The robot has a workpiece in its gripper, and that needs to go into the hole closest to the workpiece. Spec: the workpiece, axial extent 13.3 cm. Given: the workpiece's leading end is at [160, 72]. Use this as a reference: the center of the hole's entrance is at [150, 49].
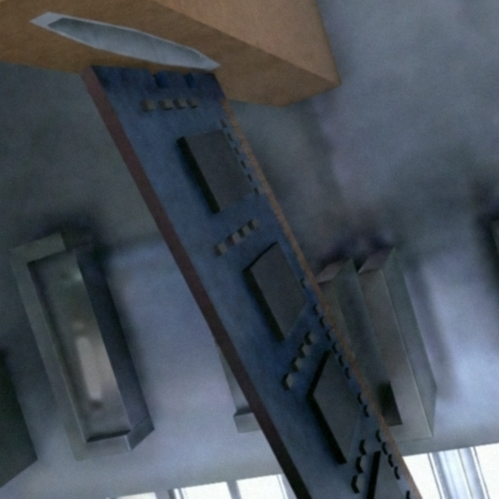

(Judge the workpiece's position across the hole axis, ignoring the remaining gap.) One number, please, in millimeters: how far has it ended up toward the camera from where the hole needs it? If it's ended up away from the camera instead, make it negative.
-3.8 mm
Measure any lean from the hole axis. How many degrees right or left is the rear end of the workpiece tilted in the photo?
9° right.
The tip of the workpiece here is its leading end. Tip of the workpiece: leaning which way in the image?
Left
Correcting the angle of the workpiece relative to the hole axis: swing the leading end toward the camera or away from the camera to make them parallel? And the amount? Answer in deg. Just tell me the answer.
Away, 1°
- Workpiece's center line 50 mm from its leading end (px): [355, 462]
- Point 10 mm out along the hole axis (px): [180, 141]
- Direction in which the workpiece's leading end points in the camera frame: [-0.44, -0.89, -0.08]
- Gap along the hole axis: 1.7 mm
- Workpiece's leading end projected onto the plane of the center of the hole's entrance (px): [156, 58]
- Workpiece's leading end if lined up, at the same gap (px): [155, 64]
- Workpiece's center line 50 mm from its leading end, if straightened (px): [296, 494]
